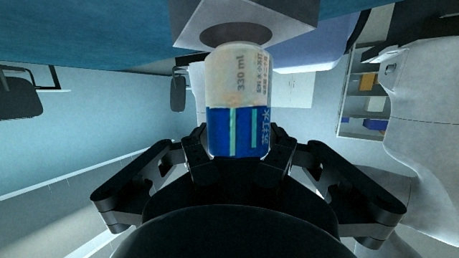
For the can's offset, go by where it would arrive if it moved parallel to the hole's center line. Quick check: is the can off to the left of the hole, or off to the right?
It's off to the right.
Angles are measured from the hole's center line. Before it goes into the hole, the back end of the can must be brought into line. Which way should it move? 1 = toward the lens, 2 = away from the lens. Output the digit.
2
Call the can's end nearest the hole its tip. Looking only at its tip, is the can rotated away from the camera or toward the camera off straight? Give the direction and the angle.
Away from the camera, 5°
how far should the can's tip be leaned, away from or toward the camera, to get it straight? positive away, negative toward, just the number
-5°
